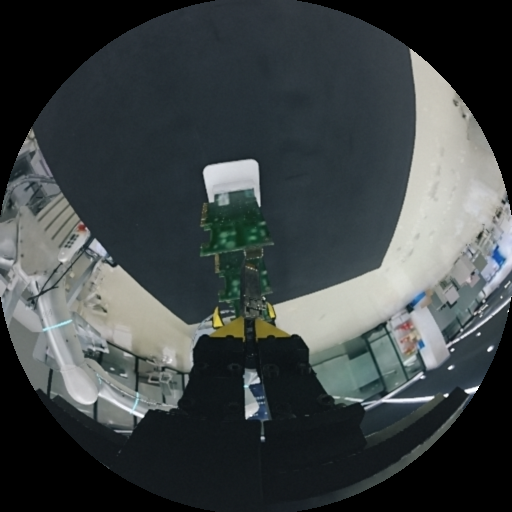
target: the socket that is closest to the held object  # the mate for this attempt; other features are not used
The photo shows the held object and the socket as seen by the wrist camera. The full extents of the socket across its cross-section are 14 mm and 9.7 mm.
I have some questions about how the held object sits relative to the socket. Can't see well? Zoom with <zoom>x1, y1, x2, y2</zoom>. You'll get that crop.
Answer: <zoom>190, 240, 290, 340</zoom>
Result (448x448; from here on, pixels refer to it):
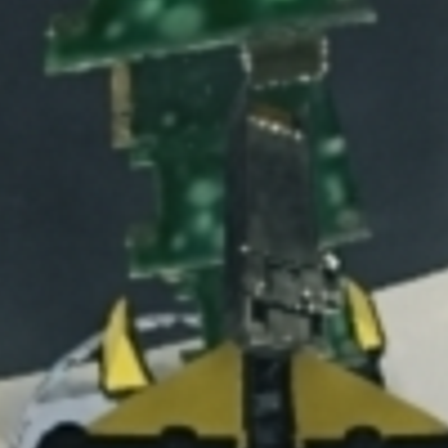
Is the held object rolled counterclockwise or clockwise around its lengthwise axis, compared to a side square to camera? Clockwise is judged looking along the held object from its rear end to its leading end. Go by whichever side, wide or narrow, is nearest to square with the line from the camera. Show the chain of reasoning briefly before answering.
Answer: Across its leading end, its midline runs from (235, 93) to (300, 114)
Square to the camera, that would run from (232, 104) to (303, 103)
So it's rolled about 26° clockwise
=> Clockwise
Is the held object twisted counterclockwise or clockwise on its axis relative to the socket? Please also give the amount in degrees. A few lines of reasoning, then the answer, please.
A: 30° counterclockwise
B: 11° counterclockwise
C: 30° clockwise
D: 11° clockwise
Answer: Across its leading end, its midline runs from (235, 93) to (300, 114)
Matched to the socket, that would run from (232, 106) to (303, 101)
So it's rolled about 30° clockwise
=> C
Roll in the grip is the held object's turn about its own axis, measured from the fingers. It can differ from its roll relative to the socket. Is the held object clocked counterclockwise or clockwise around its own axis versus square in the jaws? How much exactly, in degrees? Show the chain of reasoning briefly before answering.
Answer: Across its leading end, its midline runs from (235, 93) to (300, 114)
Square in the fingers, that would run from (232, 103) to (303, 104)
So it's rolled about 23° clockwise
=> Clockwise, 23°
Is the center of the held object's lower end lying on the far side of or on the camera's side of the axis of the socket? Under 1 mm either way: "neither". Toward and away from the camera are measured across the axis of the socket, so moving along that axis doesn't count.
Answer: Far side
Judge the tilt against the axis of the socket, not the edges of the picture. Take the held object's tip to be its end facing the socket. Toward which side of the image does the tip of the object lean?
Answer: Right
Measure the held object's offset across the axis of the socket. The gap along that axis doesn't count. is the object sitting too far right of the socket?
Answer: no
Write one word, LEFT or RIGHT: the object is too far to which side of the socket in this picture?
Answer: LEFT
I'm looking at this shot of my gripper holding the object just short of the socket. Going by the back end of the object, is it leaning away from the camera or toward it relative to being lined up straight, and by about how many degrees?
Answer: Toward the camera, 6°
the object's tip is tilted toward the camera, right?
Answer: no
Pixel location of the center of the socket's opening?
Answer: (286, 62)
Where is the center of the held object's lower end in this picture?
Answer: (268, 103)
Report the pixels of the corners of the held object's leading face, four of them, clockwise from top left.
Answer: (244, 77), (310, 99), (290, 129), (226, 108)
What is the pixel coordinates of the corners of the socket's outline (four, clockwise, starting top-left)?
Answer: (247, 49), (321, 37), (323, 74), (252, 86)
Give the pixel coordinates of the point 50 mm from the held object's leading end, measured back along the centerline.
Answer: (274, 330)
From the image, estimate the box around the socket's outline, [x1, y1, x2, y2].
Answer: [247, 37, 323, 86]
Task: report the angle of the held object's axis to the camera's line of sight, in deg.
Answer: 42°
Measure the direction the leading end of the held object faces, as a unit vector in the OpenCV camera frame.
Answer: [-0.04, -0.64, 0.77]
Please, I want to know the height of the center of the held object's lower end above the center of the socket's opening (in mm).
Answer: 4.8 mm
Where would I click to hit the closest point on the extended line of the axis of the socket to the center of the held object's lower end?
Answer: (290, 79)
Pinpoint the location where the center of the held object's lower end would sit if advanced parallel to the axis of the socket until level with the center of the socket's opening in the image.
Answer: (264, 86)
